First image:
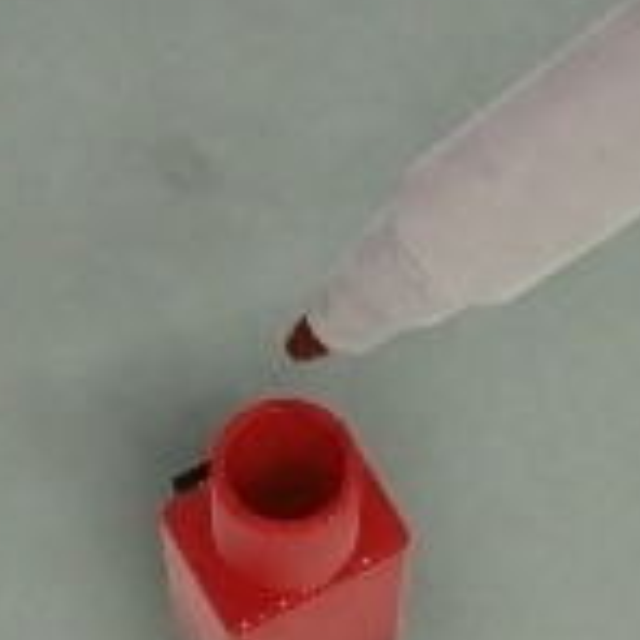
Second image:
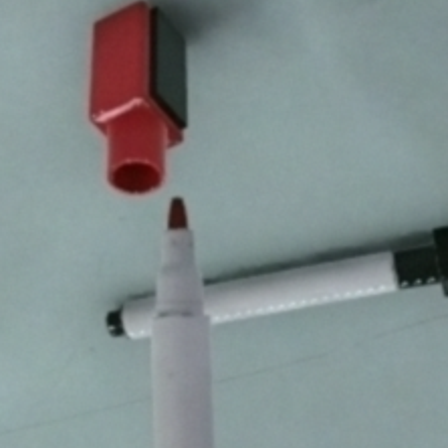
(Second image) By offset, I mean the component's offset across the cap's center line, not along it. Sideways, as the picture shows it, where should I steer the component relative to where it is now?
Further left

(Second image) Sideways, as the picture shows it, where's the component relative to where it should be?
Too far right

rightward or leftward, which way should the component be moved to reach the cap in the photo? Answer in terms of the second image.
leftward

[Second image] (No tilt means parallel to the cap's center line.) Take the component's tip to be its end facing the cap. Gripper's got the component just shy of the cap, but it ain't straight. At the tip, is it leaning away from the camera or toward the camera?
Toward

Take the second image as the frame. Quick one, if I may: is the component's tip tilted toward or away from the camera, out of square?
Toward
